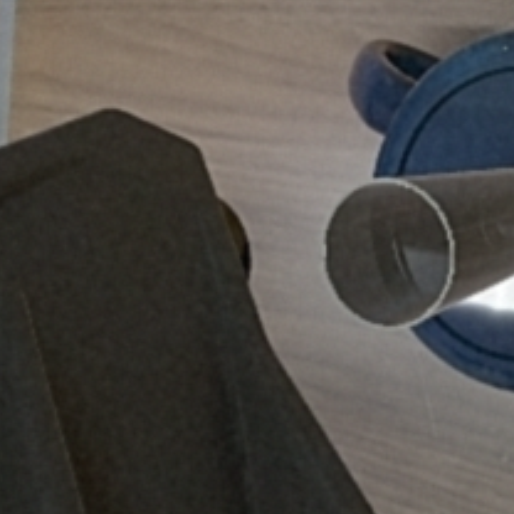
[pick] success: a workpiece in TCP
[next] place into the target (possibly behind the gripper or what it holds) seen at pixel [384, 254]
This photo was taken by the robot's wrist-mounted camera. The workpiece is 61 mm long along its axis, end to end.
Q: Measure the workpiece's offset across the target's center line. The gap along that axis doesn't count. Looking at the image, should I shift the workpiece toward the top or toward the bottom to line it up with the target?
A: Shift it toward the bottom of the image.

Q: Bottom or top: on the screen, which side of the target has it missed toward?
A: top

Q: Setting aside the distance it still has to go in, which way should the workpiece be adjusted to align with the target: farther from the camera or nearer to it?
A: Nearer

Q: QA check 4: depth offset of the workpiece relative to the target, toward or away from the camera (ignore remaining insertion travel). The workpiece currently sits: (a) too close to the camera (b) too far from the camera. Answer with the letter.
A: b

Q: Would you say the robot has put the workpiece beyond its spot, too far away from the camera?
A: Yes
